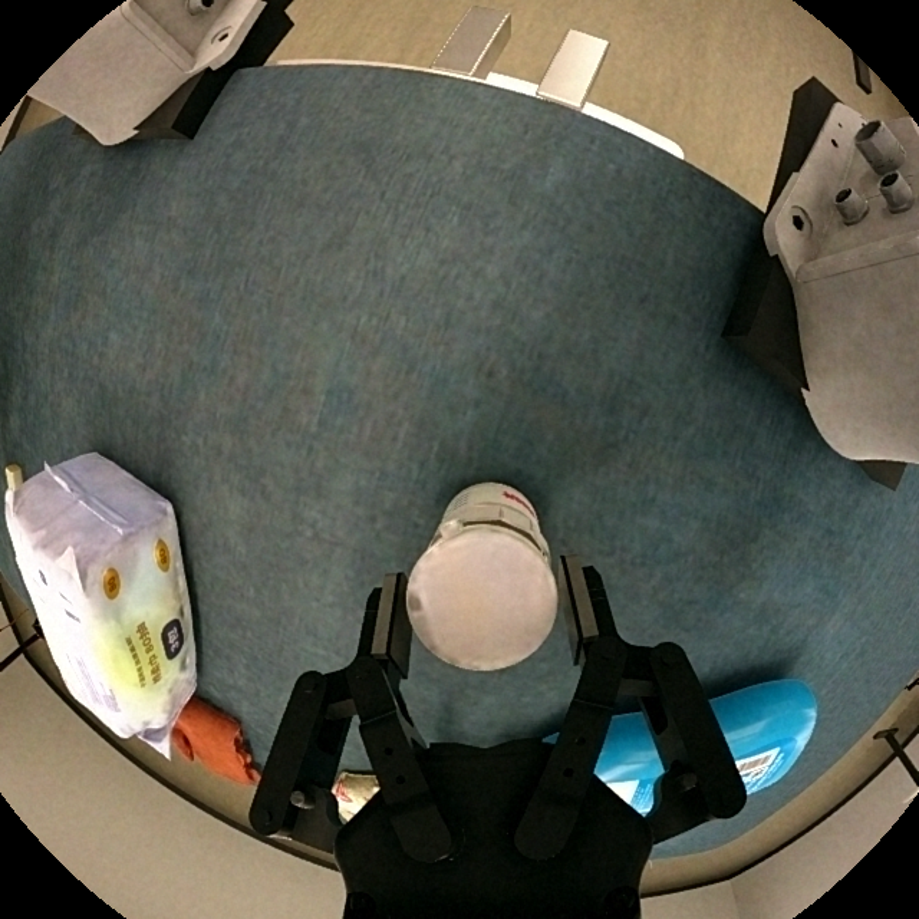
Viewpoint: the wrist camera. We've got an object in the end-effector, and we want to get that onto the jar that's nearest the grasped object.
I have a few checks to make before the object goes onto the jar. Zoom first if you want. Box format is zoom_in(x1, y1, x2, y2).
zoom_in(360, 420, 610, 670)
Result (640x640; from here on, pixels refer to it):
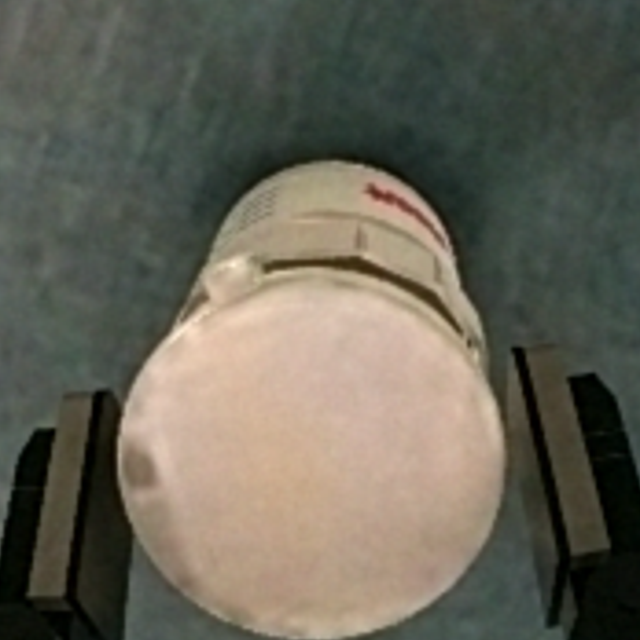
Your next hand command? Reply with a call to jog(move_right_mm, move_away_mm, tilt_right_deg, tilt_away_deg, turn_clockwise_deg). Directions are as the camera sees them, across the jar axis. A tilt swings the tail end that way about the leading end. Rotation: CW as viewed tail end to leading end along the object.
jog(0.7, -2.5, 2, 18, 0)
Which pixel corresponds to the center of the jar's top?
[323, 396]
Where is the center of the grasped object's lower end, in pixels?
[314, 443]
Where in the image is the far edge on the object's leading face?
[300, 601]
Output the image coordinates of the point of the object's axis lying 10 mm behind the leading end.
[310, 464]
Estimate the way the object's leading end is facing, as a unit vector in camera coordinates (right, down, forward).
[0.11, 0.04, 0.99]
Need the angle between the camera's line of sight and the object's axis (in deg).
17
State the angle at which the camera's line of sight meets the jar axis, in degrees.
32
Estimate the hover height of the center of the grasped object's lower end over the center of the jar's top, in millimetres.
9
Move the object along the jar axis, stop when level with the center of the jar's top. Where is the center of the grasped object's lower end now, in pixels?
[317, 409]
